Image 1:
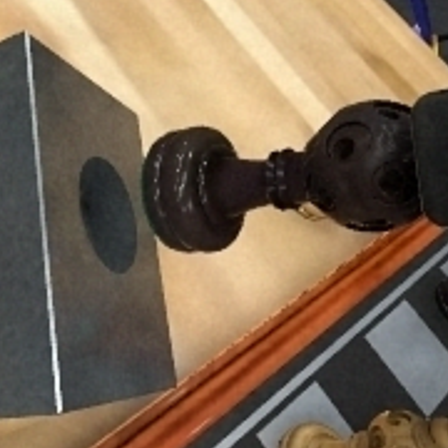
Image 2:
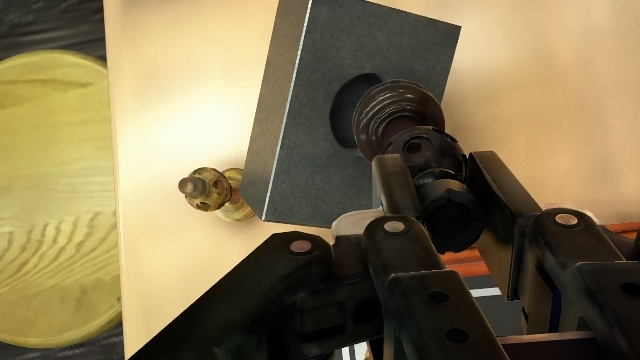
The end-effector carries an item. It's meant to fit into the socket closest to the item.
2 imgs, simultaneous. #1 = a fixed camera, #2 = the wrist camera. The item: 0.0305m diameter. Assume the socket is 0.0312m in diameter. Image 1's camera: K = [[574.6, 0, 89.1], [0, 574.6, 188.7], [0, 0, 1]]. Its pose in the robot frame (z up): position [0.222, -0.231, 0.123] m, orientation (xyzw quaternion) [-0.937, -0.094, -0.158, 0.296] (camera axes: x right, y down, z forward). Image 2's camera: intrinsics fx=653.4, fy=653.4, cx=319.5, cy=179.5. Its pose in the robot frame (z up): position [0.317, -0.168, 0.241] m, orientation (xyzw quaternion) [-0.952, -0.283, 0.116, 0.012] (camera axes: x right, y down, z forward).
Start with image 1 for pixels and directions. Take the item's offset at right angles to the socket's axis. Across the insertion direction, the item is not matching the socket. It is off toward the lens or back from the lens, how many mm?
Back from the lens, 2 mm.
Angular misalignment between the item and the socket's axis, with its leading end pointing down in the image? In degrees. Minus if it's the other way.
-6
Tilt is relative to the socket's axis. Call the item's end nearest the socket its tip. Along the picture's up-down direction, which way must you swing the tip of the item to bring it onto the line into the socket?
Downward
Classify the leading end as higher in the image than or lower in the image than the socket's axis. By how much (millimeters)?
Higher, 1 mm
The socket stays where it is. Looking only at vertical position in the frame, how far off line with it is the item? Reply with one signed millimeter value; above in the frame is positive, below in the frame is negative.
+1 mm
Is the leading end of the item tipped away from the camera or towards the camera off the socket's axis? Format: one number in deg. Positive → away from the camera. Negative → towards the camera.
17
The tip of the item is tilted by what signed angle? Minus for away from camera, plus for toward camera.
-17°
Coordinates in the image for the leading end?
x=177, y=192
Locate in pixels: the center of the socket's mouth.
x=110, y=214
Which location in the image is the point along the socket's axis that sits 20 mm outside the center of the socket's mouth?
x=182, y=195
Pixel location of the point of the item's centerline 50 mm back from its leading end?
x=396, y=165
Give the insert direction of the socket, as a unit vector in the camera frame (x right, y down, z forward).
[-0.86, 0.24, 0.45]
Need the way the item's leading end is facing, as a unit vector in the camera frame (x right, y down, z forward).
[-0.71, 0.10, 0.70]
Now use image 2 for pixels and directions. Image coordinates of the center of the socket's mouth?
x=368, y=115
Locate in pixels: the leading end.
x=395, y=120
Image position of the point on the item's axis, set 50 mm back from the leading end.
x=425, y=178
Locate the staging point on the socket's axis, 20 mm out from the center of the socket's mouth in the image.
x=393, y=125
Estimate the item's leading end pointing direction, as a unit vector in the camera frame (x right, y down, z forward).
[-0.06, -0.40, 0.92]
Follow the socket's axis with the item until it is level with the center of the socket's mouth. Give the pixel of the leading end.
x=372, y=111
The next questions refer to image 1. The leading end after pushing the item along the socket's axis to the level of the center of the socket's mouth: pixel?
x=111, y=208
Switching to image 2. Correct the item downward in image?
Yes
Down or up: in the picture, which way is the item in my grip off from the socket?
up
